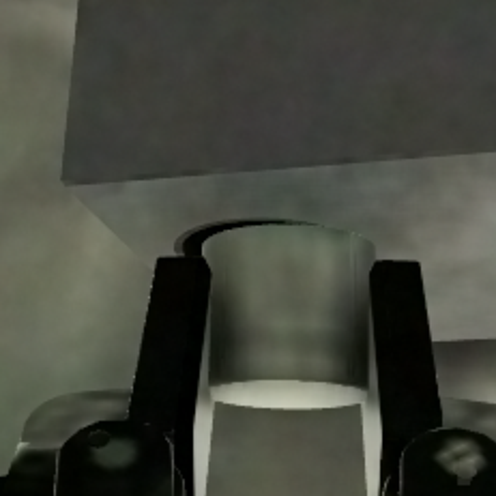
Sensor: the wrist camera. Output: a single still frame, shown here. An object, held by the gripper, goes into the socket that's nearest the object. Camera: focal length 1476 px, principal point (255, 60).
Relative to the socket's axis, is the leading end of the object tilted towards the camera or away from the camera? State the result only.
Towards
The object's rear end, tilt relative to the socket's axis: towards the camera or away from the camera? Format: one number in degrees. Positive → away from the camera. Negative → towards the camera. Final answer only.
4.5
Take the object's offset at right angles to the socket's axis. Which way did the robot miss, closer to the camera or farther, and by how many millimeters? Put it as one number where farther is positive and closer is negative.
-16 mm
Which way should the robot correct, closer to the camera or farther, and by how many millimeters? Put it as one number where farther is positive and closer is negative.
+16 mm
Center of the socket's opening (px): (266, 251)
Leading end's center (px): (289, 247)
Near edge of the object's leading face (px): (290, 223)
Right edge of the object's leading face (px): (376, 249)
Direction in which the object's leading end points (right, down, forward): [0.02, -0.92, 0.38]
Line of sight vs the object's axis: 74.9°
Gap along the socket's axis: 5 mm
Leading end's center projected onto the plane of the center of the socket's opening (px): (290, 210)
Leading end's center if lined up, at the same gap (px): (265, 286)
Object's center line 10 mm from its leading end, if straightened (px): (287, 322)
